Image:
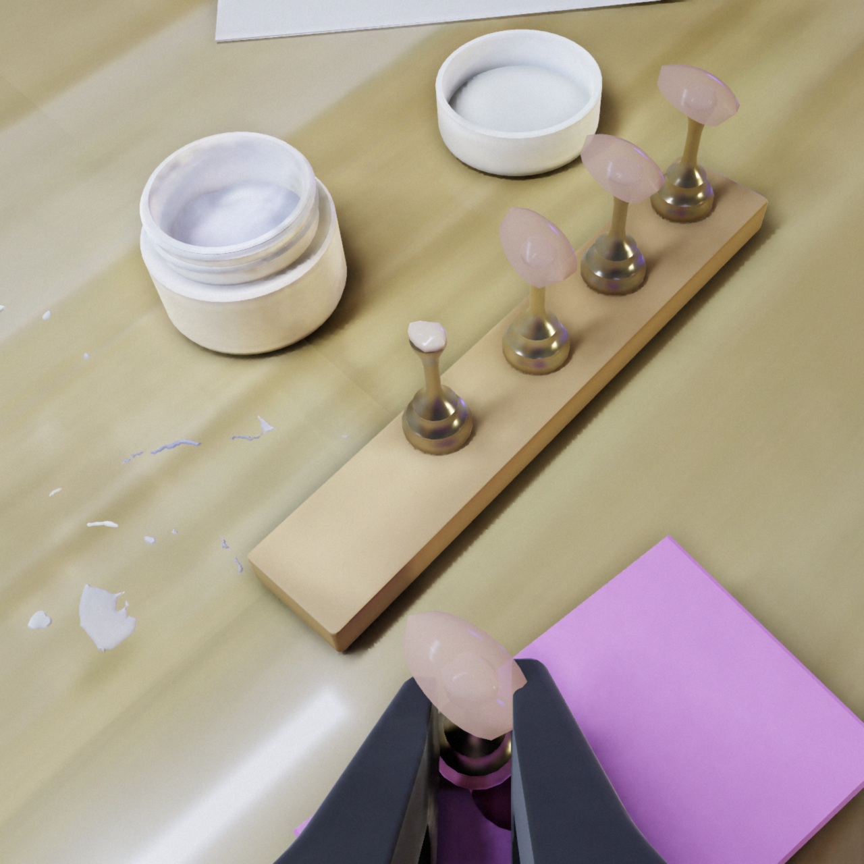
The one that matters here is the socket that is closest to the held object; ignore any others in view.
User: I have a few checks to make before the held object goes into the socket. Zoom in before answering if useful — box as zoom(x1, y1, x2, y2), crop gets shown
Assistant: zoom(320, 534, 650, 864)
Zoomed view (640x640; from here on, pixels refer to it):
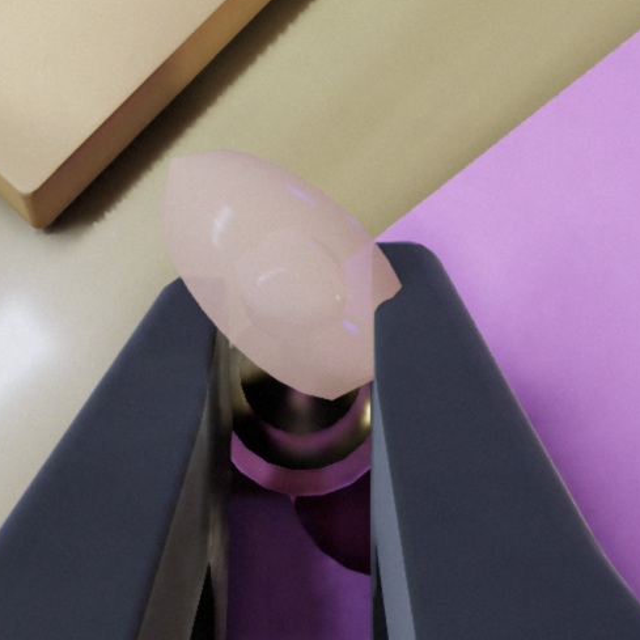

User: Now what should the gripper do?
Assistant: Move the held object 4.9 mm right and 4.2 mm down in the image. Then push it straight in.

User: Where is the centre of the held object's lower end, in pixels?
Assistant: [303, 401]

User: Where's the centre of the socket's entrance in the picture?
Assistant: [387, 472]

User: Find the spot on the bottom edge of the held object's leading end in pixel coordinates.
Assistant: [306, 498]

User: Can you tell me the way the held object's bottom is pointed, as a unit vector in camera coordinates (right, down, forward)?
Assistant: [0.06, 0.52, 0.85]

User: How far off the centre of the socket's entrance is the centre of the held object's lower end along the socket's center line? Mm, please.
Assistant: Hard to tell from nearly end-on: about 0 to 4 mm. A look from the side would settle it.

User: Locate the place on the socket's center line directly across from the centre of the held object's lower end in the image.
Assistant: [387, 471]

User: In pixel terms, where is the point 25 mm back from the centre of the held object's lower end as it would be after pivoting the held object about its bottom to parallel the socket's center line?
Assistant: [289, 259]
